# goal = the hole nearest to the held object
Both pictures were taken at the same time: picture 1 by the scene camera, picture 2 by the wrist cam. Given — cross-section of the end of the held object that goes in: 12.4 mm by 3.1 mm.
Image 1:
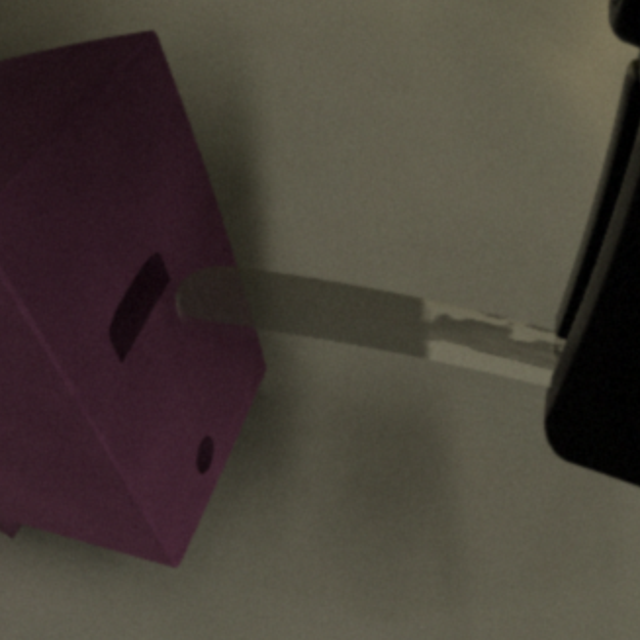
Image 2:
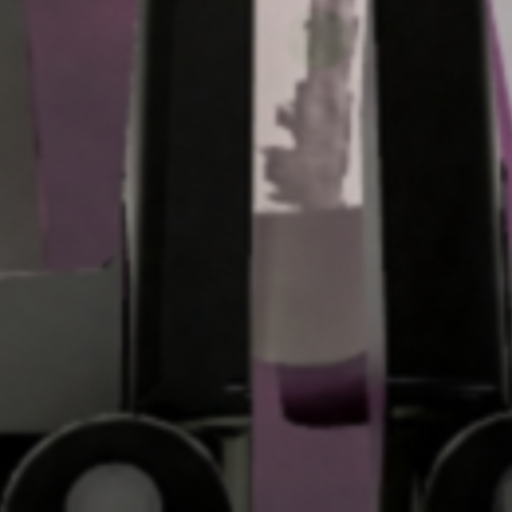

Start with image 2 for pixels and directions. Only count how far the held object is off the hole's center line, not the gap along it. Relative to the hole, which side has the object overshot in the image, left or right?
Left
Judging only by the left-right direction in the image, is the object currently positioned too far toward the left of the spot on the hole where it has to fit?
Yes
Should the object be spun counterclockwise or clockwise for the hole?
Counterclockwise
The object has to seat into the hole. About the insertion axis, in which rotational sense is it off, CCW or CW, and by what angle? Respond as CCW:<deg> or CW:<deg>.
CW:9
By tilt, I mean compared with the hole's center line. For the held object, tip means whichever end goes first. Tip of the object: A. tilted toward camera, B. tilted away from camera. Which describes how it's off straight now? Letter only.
A
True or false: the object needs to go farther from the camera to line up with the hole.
False
